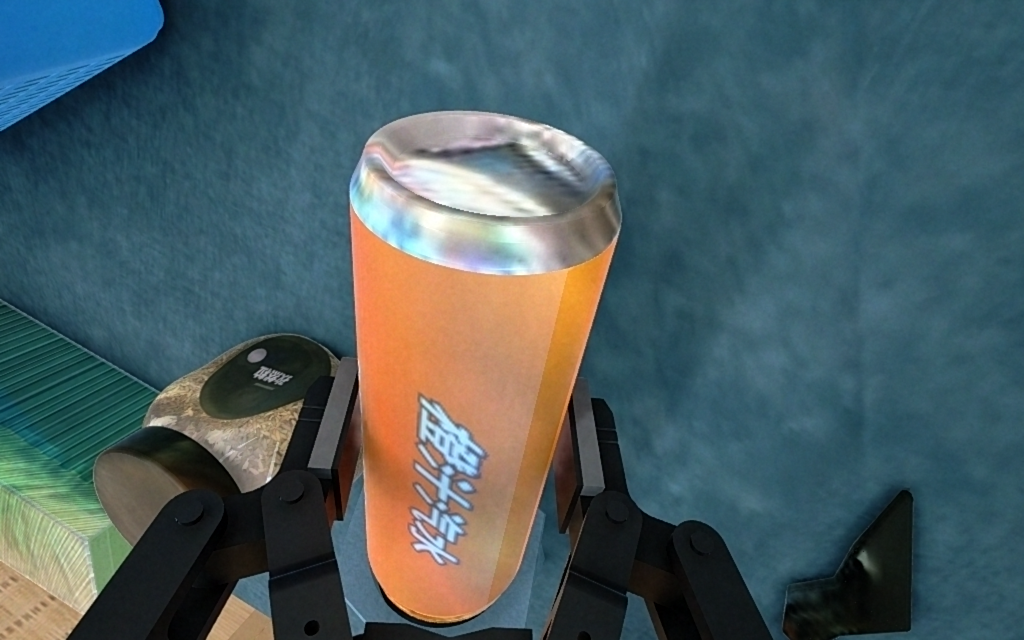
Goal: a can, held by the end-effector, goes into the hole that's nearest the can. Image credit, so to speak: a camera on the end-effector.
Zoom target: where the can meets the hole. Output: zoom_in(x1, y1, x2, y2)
zoom_in(170, 10, 800, 640)
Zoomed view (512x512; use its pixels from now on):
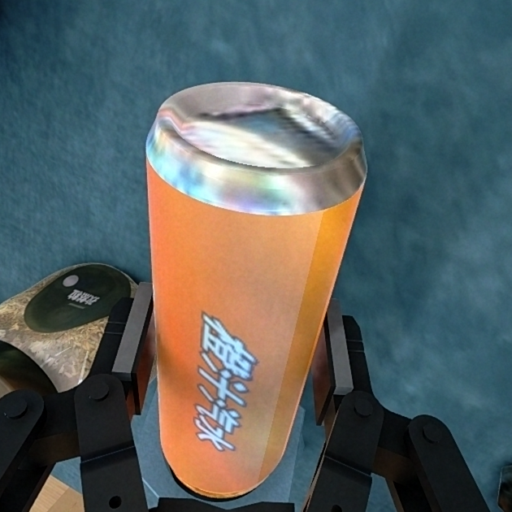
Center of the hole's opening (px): [221, 435]
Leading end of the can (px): [223, 439]
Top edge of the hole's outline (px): [225, 377]
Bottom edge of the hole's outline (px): [217, 502]
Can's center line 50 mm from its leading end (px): [232, 371]
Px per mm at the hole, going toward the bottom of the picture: 2.3
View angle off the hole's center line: 10°
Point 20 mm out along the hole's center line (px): [222, 427]
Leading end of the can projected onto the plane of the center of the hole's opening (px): [223, 444]
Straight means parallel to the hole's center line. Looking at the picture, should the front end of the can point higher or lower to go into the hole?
higher
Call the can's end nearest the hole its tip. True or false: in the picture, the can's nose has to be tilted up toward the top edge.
True
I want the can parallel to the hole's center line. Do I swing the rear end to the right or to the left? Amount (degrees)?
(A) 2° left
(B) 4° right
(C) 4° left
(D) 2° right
A
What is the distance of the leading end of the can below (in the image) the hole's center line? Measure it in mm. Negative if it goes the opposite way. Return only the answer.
4
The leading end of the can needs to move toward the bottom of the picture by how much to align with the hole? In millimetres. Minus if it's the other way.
-4
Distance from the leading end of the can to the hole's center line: 4 mm
